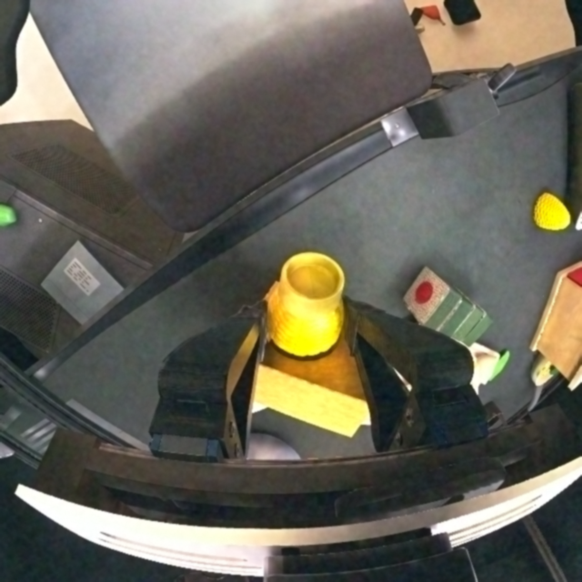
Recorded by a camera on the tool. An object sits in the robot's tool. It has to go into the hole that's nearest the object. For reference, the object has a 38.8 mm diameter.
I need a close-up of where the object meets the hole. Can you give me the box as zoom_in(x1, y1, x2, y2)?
zoom_in(210, 240, 380, 410)
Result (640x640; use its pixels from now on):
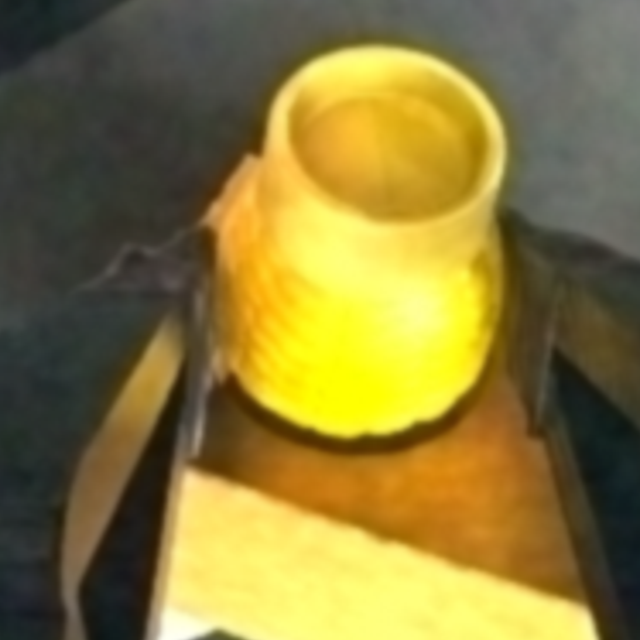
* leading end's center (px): (350, 312)
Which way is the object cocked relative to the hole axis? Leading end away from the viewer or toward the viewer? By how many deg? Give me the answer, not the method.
away, 11°
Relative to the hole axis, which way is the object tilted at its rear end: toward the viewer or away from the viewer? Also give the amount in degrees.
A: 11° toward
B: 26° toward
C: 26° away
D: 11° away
A
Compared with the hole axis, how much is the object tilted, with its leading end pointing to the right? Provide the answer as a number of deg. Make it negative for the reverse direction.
-2
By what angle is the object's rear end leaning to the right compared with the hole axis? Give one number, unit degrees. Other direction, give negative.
2
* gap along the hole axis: 5.1 mm
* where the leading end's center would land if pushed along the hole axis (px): (346, 336)
